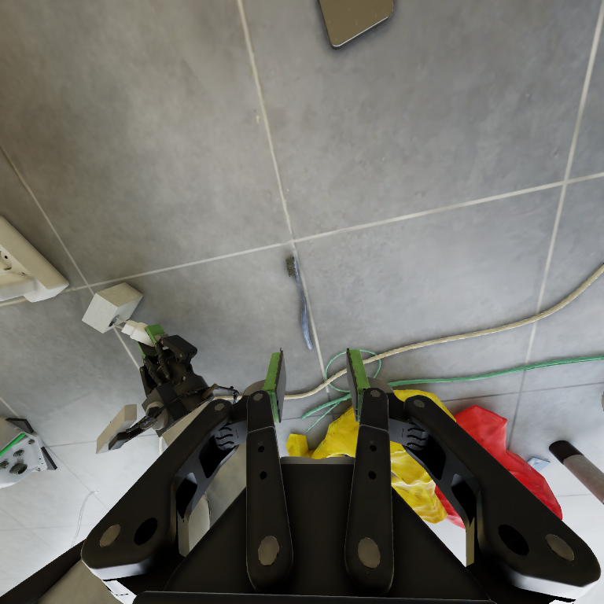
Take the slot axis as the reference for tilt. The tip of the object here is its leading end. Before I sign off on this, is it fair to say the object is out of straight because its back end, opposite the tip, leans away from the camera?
Yes
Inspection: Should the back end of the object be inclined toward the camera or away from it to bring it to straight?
The back end should be inclined 8.3° toward the camera.
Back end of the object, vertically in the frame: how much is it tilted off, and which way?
9.7°, up
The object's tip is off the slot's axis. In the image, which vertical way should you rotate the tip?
Up
